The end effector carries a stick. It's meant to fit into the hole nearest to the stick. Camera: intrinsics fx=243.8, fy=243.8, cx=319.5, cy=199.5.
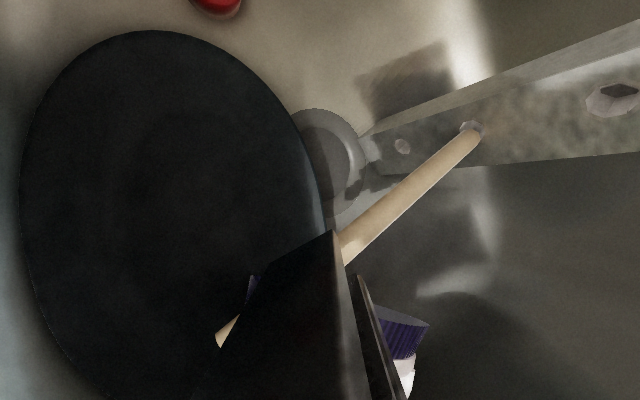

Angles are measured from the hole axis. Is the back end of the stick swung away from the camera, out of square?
No
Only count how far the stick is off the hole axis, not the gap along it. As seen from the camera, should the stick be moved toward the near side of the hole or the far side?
near
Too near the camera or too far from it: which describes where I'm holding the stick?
Too far from it.
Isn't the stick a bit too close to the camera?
No
